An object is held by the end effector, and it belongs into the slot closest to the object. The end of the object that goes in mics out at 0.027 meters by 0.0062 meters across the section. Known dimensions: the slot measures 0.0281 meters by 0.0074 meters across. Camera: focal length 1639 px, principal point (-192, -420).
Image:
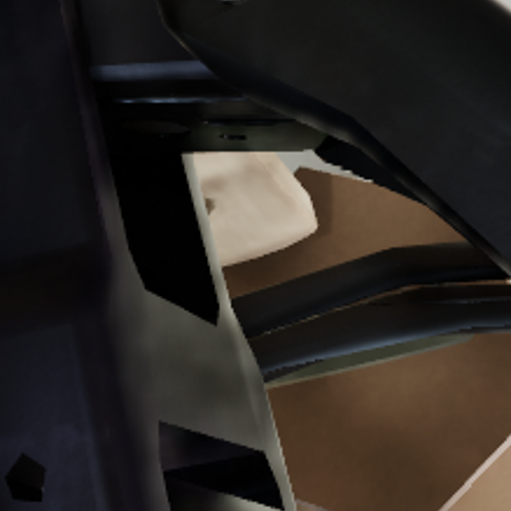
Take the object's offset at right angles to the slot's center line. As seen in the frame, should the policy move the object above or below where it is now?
Below
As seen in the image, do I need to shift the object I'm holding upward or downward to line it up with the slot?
downward
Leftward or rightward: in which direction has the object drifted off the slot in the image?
Leftward
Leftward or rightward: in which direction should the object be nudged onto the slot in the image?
Rightward
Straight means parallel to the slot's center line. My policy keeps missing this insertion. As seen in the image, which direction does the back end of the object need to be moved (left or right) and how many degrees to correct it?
Right, 3 degrees
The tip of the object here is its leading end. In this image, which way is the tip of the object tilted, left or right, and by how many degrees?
Right, 3 degrees
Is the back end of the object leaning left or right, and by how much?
Left, 3°
